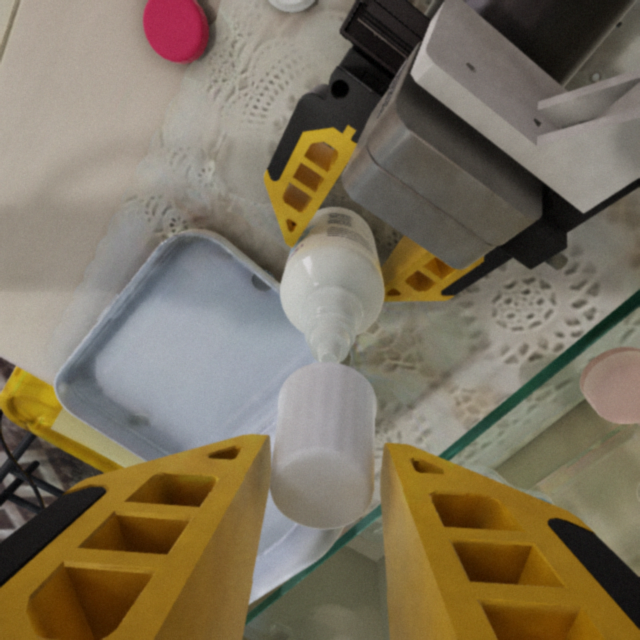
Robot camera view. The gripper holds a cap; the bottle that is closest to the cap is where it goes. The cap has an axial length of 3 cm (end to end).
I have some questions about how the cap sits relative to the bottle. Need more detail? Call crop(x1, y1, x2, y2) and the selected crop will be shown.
crop(200, 290, 440, 530)
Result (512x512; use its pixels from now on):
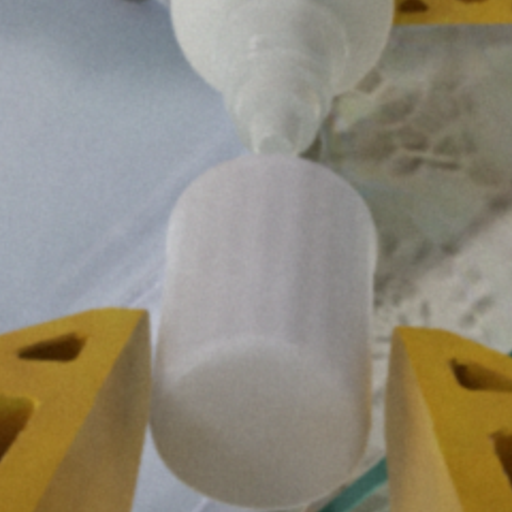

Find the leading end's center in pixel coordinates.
[271, 243]

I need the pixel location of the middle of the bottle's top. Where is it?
[275, 148]

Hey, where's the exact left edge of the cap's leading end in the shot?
[167, 235]

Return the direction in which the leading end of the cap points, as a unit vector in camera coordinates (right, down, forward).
[0.06, -0.39, 0.92]

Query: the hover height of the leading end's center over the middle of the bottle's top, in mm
30.1 mm

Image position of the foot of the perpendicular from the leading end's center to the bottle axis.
[266, 281]

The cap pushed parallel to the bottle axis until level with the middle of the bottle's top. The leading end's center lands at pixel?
[279, 115]

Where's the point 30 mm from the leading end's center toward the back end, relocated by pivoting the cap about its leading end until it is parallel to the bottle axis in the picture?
[258, 451]

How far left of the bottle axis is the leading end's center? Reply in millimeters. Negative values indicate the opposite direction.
-0.3

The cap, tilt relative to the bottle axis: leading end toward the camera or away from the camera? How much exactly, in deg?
Away, 4°

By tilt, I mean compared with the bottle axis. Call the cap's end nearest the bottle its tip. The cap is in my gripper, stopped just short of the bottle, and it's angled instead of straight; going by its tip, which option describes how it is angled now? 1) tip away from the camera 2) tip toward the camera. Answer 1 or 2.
1

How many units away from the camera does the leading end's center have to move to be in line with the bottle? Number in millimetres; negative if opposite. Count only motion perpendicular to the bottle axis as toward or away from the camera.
5.9

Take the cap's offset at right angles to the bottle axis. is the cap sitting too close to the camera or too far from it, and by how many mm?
too close to the camera, 5.9 mm
